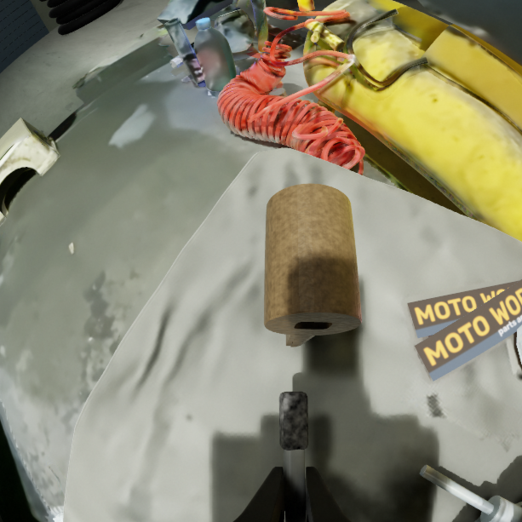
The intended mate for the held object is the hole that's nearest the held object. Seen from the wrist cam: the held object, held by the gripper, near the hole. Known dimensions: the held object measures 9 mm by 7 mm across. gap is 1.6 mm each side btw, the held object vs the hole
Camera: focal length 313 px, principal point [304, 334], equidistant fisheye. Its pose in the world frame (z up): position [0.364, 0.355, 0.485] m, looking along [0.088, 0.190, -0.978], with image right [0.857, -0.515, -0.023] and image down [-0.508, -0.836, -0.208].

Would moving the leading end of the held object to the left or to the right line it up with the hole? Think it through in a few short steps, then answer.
Leading end at [293, 391], hole at [313, 325]
Gap along the axis ≈ 21.8 mm
Pushed straight in, it lands at [291, 329]
Its miss has a component of 21.3 px to the left
Scale that way ≈ 2.91 px/mm
Offset = 21.3 / 2.91 = 7.3 mm
So: Right
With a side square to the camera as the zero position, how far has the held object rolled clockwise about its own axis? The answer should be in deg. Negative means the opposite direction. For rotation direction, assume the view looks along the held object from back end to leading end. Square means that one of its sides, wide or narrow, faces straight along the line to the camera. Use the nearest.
18
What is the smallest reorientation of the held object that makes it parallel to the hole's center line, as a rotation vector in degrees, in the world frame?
[-1, 0, 1]
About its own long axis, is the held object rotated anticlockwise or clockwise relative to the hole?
Clockwise
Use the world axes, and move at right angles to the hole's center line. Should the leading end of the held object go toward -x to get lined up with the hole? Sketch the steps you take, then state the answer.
Move to the right ≈ 7.3 mm, along [0.87, -0.49, -0.03]
Move further from the camera ≈ -4.2 mm, along [-0.02, 0.01, -1.00]
x: 7.3 × 0.87 + -4.2 × -0.02 = 6.4 mm
So: No
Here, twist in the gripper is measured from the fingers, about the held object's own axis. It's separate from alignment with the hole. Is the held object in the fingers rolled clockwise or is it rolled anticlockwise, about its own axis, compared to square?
Clockwise
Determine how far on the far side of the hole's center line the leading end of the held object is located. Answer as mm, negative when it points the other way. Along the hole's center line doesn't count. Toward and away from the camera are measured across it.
4.2
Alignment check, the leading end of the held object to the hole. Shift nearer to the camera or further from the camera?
Nearer
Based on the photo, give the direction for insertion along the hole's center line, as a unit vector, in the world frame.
[0.49, 0.87, 0.00]
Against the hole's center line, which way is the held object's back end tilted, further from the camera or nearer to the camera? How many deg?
1° further
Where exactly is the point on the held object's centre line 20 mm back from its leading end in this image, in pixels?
[293, 449]
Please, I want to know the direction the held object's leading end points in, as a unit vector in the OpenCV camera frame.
[-0.02, -0.98, 0.20]
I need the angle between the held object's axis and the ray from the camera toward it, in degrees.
89
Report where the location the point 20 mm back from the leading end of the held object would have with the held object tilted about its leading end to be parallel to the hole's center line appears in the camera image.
[294, 449]
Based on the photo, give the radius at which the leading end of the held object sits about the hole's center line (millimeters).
8.4
